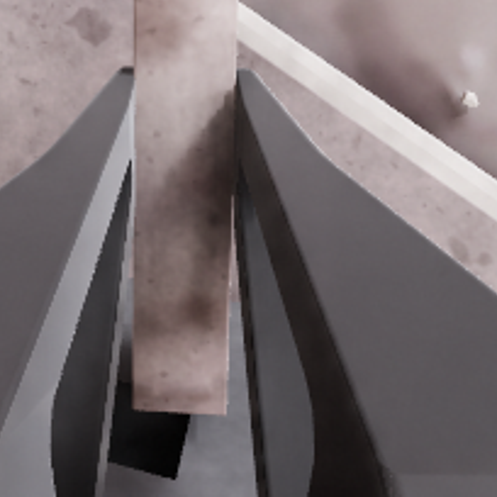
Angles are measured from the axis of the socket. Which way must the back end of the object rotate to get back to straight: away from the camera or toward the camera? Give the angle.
Away from the camera, 4°

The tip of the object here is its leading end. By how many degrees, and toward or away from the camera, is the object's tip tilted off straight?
4 degrees, away from the camera.

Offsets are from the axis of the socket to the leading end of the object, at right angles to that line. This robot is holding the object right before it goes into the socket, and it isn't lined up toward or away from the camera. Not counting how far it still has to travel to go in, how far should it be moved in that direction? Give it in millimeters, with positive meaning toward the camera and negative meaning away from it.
+2.7 mm

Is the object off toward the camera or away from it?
away

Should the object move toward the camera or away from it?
toward

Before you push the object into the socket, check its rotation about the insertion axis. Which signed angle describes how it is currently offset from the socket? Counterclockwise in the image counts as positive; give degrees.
+9°

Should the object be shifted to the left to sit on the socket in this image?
Yes

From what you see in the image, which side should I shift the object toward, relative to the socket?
The left

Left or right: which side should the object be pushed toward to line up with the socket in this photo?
left

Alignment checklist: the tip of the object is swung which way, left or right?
right
